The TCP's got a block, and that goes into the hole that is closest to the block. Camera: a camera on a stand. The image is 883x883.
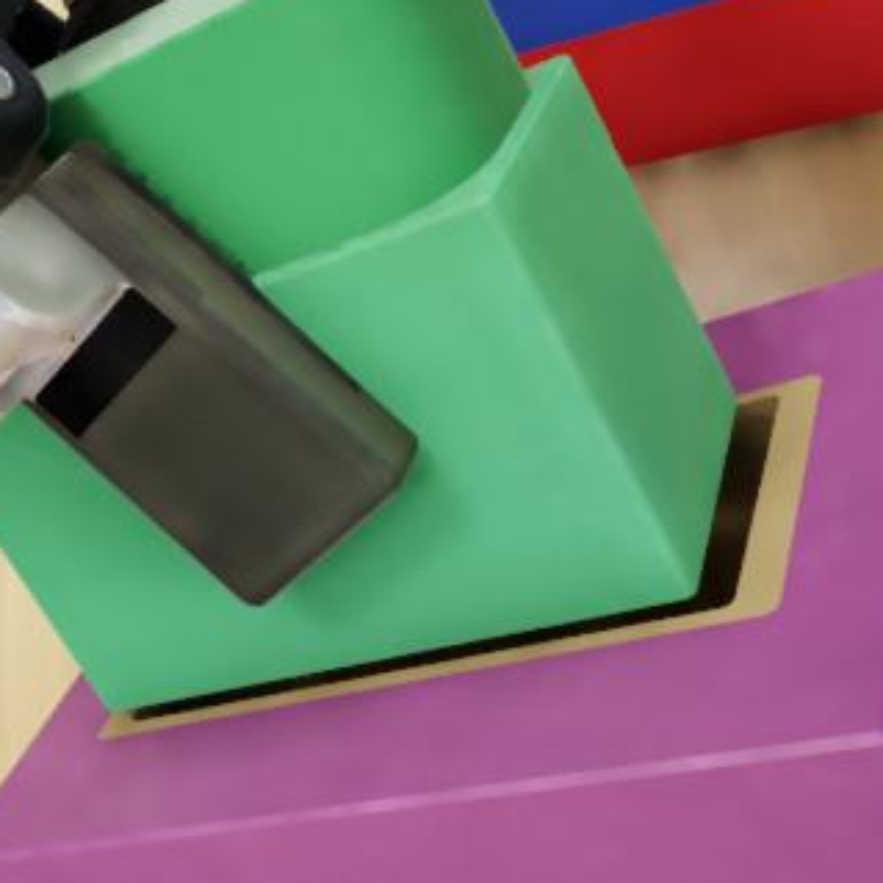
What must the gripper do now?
Move the block 2.4 mm to the right and 1.8 mm toward the viewer. Then push it straight in.

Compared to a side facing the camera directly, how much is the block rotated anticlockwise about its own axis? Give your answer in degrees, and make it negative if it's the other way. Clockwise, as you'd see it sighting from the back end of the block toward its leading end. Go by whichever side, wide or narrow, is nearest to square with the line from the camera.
-32.6
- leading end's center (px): (412, 560)
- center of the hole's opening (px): (442, 564)
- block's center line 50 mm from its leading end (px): (159, 123)
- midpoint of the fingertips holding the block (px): (396, 409)
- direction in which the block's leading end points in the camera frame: [0.49, 0.83, 0.27]
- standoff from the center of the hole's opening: 1.1 mm
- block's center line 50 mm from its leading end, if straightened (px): (154, 125)
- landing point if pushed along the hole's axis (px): (417, 569)
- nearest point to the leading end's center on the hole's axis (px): (437, 555)
